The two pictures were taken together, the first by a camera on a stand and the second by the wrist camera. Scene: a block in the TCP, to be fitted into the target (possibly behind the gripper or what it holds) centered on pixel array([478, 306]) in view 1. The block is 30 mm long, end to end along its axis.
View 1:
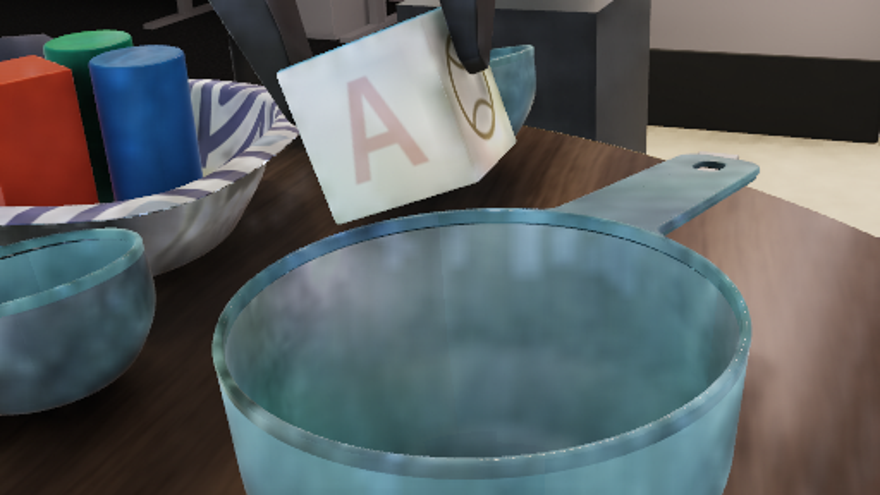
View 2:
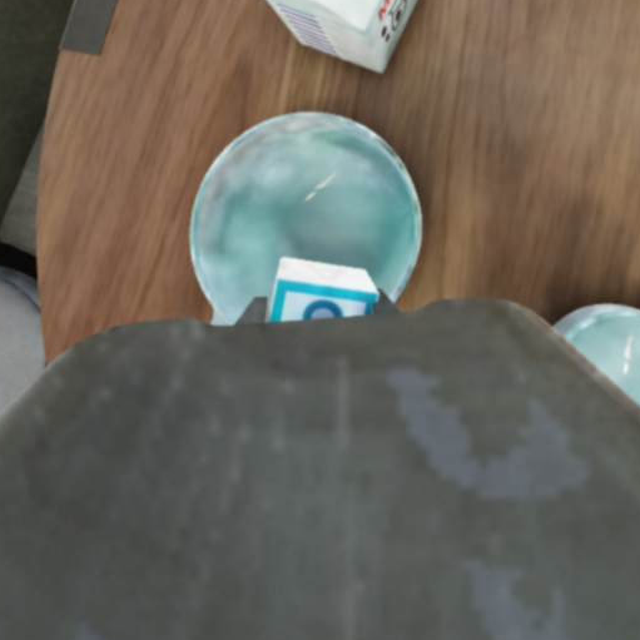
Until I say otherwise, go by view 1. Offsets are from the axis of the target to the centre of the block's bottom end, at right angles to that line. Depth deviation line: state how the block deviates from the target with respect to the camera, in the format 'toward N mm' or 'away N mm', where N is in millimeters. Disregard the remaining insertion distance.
away 28.3 mm

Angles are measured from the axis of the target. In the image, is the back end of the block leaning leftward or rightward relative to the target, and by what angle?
Leftward, 17°

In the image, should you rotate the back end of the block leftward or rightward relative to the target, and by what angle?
Rightward, 17°

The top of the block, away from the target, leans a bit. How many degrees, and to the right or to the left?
17° to the left

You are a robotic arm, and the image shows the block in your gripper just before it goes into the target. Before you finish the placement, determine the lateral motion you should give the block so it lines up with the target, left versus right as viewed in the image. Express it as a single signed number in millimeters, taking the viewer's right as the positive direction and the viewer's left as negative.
+7.6 mm

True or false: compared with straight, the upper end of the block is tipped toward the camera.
False
